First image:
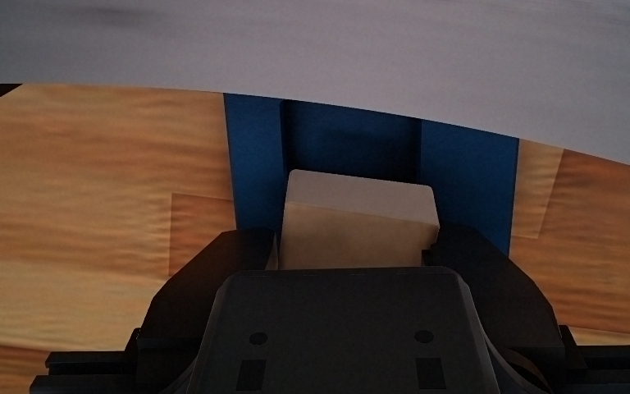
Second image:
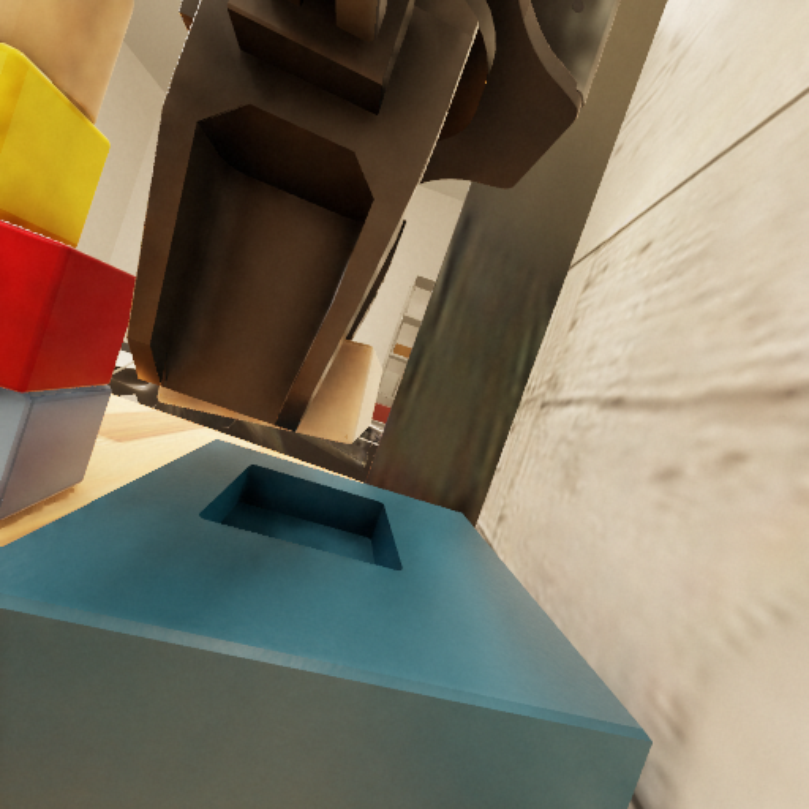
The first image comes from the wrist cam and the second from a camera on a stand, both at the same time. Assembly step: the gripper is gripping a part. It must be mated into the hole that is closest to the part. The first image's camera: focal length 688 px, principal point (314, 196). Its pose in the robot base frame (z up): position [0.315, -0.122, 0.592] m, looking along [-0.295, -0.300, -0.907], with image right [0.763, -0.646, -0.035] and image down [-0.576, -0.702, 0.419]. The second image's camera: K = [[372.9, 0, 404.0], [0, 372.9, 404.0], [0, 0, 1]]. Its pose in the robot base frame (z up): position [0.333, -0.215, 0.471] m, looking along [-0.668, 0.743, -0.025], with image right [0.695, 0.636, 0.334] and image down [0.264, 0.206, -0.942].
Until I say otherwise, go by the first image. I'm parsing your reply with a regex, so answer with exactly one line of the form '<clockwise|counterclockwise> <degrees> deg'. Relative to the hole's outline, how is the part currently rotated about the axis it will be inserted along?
clockwise 9 deg

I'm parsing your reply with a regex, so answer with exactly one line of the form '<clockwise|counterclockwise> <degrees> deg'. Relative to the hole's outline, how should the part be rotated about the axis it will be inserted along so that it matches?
counterclockwise 9 deg

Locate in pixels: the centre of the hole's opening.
(351, 164)

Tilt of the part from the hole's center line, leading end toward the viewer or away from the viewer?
Toward

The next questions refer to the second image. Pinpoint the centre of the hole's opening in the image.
(313, 508)

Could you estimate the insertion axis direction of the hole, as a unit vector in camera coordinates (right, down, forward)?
[-0.33, 0.94, 0.02]

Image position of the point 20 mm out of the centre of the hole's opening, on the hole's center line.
(348, 408)

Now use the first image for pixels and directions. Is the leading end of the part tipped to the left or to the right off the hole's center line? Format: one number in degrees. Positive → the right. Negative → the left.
1

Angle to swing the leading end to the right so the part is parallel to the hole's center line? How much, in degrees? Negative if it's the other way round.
-1

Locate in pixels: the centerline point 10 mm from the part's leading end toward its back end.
(351, 262)

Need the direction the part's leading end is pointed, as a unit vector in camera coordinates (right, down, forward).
[0.04, -0.52, 0.85]

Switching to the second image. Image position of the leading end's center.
(285, 416)

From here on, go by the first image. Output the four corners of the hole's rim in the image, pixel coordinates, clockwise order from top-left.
(278, 100), (422, 96), (419, 223), (286, 226)

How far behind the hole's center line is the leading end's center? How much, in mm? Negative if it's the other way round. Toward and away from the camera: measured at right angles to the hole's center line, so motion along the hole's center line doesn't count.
10

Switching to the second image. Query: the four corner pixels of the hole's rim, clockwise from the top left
(195, 517), (251, 463), (383, 502), (403, 572)

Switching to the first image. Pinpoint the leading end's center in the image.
(351, 234)

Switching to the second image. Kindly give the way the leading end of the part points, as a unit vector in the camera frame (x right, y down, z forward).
[-0.22, 0.98, 0.03]

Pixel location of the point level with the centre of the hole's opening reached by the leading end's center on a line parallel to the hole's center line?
(259, 491)

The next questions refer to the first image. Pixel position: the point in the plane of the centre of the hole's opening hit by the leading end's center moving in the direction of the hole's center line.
(350, 205)
